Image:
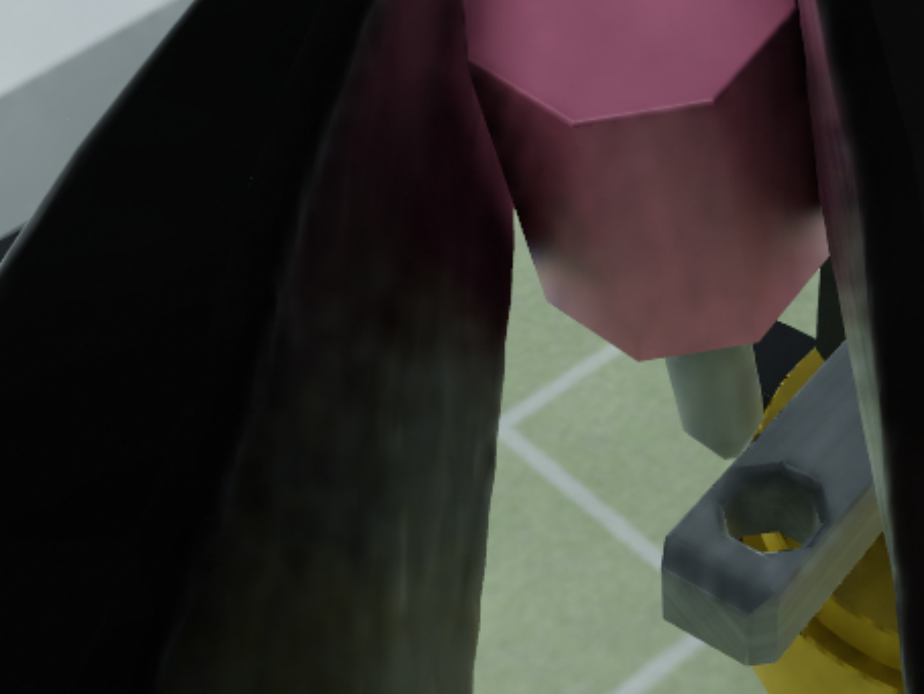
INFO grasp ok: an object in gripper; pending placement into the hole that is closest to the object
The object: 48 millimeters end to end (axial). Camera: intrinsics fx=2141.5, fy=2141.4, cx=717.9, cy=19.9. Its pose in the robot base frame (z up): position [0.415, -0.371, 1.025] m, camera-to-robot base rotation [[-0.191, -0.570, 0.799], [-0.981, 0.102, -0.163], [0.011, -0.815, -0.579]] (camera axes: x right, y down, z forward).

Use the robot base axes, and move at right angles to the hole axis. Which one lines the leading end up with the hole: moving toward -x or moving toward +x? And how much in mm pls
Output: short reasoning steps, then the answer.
Move to the right ≈ 2.8 mm, along [-0.23, -0.97, 0.00]
Move further from the camera ≈ 4.3 mm, along [0.97, -0.23, 0.00]
x: 2.8 × -0.23 + 4.3 × 0.97 = 3.5 mm
Final answer: 3.5 mm +x

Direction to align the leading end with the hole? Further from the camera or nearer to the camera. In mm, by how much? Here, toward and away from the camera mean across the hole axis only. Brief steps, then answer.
Leading end at [730, 444], hole at [770, 507]
Gap along the axis ≈ 10.4 mm
Pushed straight in, it lands at [727, 555]
Its miss has a component of 49.6 px nearer to the camera
Scale that way ≈ 11.65 px/mm
Offset = 49.6 / 11.65 = 4.3 mm
Final answer: 4.3 mm further

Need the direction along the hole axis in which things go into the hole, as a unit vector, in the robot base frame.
[0.00, 0.00, -1.00]

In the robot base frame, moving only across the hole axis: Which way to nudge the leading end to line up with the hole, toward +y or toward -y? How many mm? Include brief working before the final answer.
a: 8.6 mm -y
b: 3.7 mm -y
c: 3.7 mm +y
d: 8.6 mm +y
Move to the right ≈ 2.8 mm, along [-0.23, -0.97, 0.00]
Move further from the camera ≈ 4.3 mm, along [0.97, -0.23, 0.00]
y: 2.8 × -0.97 + 4.3 × -0.23 = -3.7 mm
Final answer: b

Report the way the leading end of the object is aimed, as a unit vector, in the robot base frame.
[0.28, -0.17, -0.95]

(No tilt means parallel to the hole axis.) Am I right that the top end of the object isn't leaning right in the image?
Yes

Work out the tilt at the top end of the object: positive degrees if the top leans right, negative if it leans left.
-6°

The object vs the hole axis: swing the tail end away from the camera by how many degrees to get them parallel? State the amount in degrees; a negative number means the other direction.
18

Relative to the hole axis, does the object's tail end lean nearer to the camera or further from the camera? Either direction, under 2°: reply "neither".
nearer
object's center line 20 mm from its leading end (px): [694, 286]
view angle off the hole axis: 42°
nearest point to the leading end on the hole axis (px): [775, 397]
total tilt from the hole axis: 19°
